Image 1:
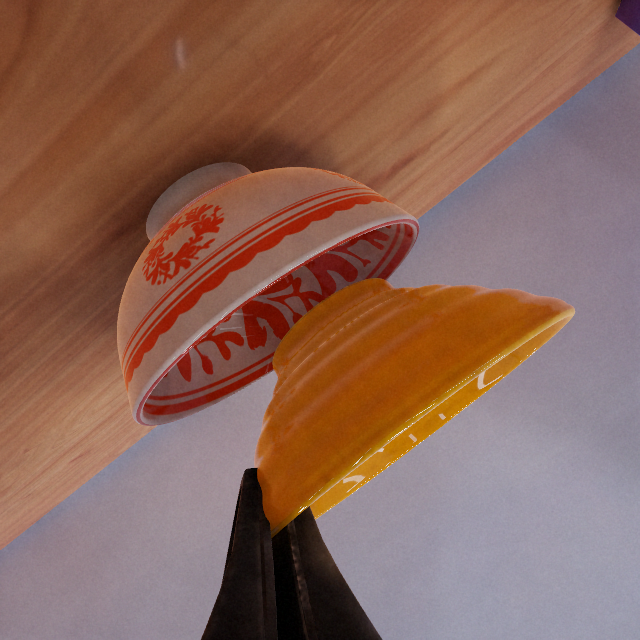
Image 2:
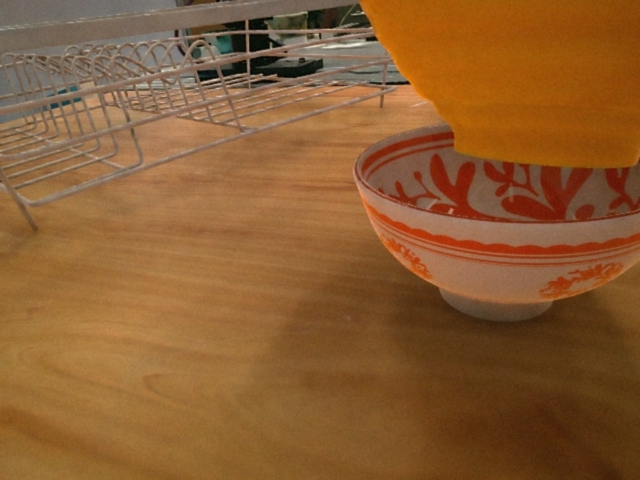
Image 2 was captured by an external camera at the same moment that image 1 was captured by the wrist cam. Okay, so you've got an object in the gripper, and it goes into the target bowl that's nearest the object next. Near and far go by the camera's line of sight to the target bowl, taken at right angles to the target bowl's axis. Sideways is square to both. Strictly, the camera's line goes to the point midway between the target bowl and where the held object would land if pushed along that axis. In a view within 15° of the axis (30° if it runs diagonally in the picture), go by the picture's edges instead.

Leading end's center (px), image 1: x=333, y=329
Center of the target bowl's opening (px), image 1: x=290, y=331
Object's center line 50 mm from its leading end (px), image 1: x=416, y=437
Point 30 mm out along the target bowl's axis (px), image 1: x=339, y=400
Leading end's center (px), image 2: x=539, y=154
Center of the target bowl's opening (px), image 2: x=506, y=157
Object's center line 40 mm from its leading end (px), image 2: x=561, y=24
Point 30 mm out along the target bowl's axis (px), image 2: x=514, y=74
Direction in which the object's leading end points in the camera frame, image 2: [-0.04, 0.95, 0.30]
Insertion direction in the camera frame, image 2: [0.09, 0.88, 0.46]
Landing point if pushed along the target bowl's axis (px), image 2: x=537, y=173
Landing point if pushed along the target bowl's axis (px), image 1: x=323, y=315

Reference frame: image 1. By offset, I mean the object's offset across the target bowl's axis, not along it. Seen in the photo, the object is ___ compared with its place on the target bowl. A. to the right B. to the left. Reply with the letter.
A

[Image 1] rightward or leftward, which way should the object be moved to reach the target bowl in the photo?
leftward

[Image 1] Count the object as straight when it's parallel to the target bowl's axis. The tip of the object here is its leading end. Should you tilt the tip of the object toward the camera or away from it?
toward

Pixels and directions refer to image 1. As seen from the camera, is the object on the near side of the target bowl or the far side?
far

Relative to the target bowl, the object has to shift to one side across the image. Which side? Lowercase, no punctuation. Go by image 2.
left
